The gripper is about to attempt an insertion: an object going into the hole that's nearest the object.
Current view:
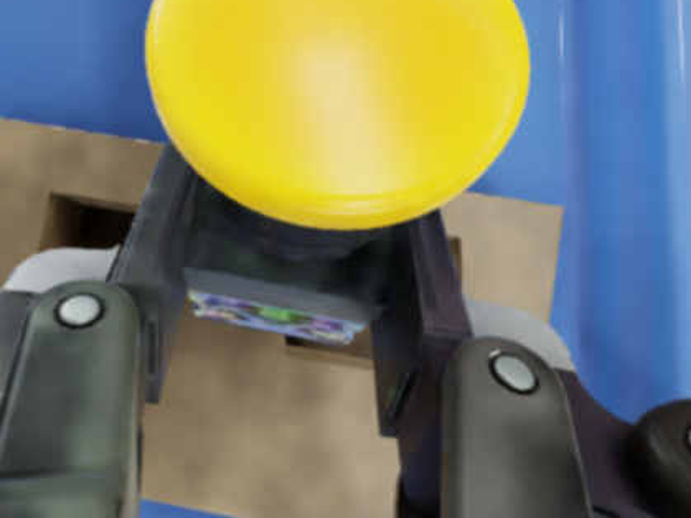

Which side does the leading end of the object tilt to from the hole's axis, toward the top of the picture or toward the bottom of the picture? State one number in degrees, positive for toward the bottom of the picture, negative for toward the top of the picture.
16
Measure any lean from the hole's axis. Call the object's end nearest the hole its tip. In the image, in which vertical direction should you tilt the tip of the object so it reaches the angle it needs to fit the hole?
Up
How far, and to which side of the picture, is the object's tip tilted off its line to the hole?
4° to the left
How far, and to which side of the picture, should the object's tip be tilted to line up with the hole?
4° to the right
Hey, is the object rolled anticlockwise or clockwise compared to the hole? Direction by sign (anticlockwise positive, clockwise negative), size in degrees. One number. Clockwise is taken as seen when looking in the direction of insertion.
-1
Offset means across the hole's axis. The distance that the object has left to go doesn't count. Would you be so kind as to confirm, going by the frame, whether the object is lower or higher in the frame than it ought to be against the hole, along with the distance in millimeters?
Higher, 6.0 mm
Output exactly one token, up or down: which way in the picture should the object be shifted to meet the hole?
down
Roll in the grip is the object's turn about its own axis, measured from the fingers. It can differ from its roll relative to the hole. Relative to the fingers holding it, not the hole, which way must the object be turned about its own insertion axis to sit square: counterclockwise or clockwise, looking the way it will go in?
Counterclockwise
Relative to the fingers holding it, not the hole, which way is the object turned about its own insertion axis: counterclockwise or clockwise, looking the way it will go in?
Clockwise
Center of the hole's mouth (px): (373, 296)
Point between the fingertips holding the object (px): (290, 201)
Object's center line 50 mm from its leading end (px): (307, 162)
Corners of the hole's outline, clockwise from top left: (299, 210), (471, 239), (450, 385), (275, 353)
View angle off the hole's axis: 9°
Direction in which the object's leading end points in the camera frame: [-0.03, 0.36, 0.93]
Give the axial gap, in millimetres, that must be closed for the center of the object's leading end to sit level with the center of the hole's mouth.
Unclear from nearly end-on: probably 9 to 24 mm. A look from the side would settle it.
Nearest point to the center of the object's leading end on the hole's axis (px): (381, 297)
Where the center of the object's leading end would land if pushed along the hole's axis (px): (281, 270)
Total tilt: 17°
